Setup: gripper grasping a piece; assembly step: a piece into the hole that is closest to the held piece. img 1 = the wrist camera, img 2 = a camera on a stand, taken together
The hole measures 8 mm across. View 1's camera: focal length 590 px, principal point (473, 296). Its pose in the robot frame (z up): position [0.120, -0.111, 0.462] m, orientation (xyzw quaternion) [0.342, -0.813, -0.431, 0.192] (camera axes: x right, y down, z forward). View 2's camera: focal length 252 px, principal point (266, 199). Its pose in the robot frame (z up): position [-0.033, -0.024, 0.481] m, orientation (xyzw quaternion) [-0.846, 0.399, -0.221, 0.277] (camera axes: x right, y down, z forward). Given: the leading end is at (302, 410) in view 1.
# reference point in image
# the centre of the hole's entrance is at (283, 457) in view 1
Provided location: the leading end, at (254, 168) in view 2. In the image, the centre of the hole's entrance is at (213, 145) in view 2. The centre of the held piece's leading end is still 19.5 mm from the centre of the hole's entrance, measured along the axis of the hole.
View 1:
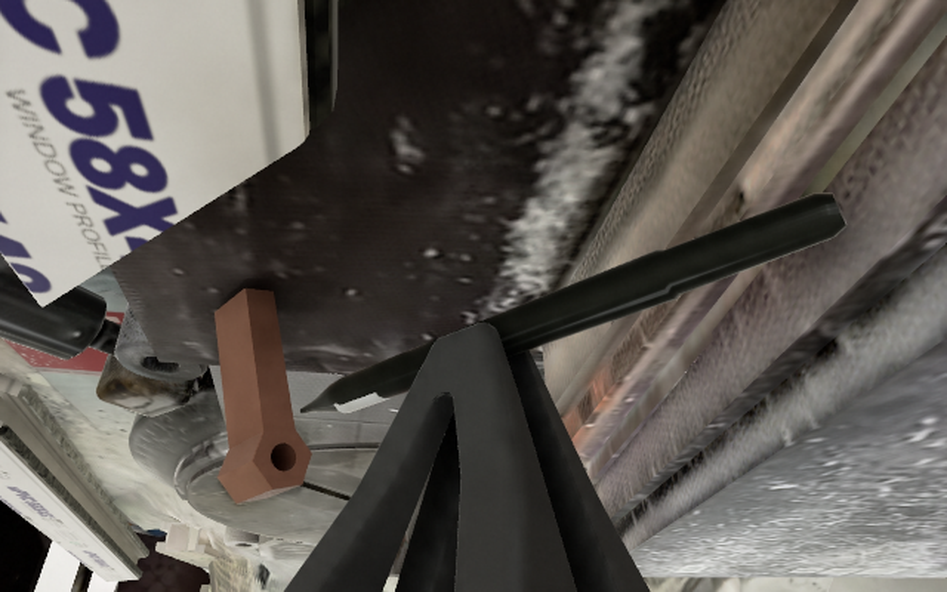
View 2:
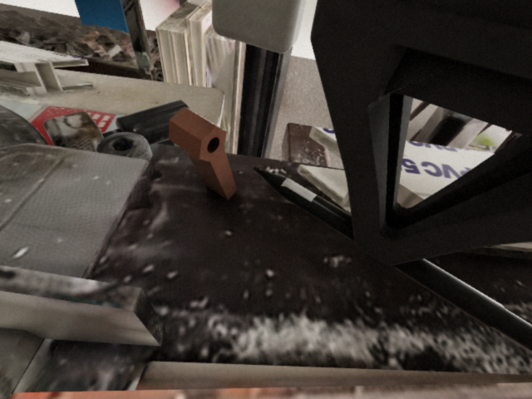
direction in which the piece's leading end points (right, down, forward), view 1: [-0.75, 0.33, 0.57]
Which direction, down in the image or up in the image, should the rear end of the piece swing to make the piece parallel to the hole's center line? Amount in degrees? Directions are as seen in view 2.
down, 1 degree
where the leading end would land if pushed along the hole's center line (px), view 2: (223, 149)
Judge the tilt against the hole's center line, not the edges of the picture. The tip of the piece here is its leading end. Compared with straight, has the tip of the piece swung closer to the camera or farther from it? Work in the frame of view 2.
farther
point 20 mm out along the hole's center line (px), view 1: (323, 439)
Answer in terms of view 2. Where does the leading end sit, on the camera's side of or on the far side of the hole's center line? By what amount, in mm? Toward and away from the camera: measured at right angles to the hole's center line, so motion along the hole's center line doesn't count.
far side, 9 mm
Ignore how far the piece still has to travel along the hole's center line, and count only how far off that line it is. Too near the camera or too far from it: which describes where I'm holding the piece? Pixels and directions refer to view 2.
Too far from it.
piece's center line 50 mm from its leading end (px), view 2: (347, 225)
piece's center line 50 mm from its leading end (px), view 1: (435, 360)
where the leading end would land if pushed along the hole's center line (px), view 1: (264, 430)
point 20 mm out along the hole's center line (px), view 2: (246, 166)
